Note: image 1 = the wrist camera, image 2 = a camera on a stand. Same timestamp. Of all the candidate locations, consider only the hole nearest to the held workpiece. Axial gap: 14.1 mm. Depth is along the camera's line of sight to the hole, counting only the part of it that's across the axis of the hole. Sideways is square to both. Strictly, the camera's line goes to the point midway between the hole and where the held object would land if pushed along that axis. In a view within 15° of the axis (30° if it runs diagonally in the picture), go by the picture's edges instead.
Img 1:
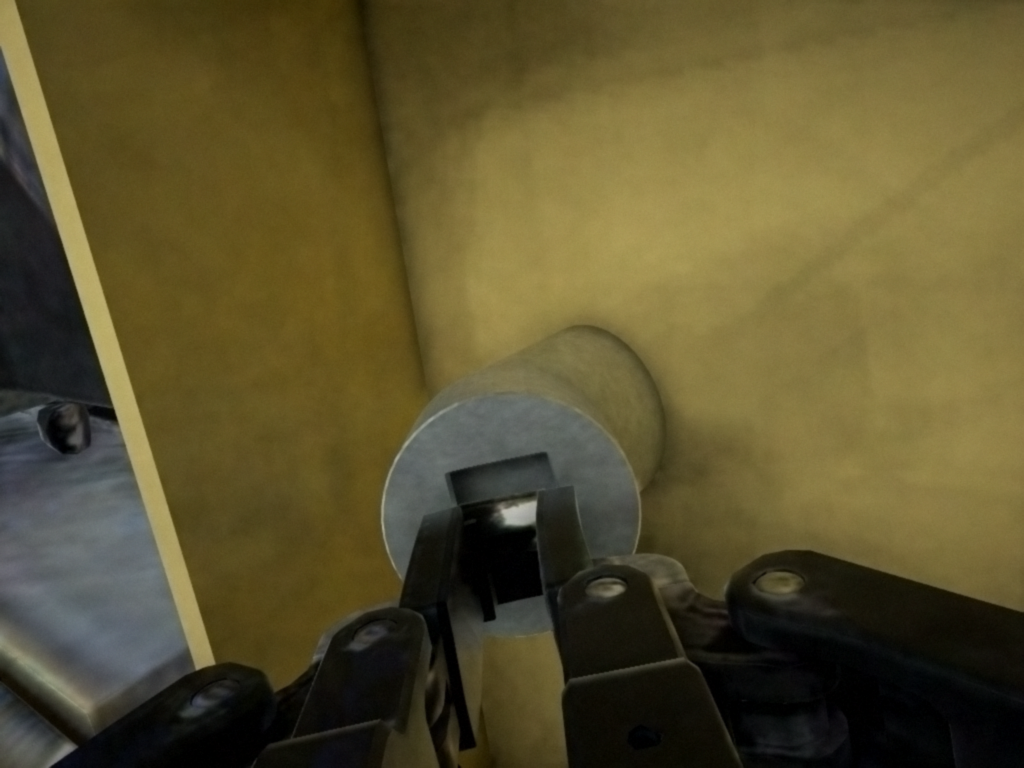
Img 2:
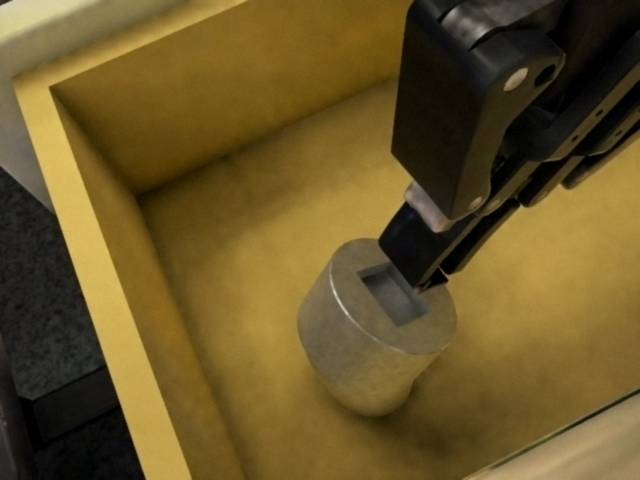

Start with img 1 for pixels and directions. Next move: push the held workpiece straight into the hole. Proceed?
Yes. It's lined up and straight, so guide it straight in.
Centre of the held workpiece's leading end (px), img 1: (514, 546)
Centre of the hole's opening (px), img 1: (511, 519)
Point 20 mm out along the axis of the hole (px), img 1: (511, 561)
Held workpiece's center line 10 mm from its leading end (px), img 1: (513, 569)
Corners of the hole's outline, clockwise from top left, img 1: (443, 472), (551, 449), (576, 565), (472, 586)
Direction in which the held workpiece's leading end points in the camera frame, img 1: [0.02, -0.18, 0.98]
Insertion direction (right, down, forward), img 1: [0.00, -0.19, 0.98]
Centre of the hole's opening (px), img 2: (395, 291)
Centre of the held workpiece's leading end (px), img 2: (415, 267)
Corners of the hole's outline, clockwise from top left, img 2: (355, 271), (394, 259), (435, 311), (396, 327)
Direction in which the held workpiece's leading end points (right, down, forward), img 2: [-0.39, 0.66, 0.64]
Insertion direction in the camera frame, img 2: [-0.41, 0.65, 0.64]
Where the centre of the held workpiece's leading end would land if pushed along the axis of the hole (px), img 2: (396, 291)
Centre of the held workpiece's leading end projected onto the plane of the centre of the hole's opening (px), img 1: (514, 518)
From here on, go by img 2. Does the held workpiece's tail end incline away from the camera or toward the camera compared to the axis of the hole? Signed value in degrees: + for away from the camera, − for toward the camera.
-1
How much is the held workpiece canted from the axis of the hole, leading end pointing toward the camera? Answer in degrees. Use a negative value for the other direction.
-1
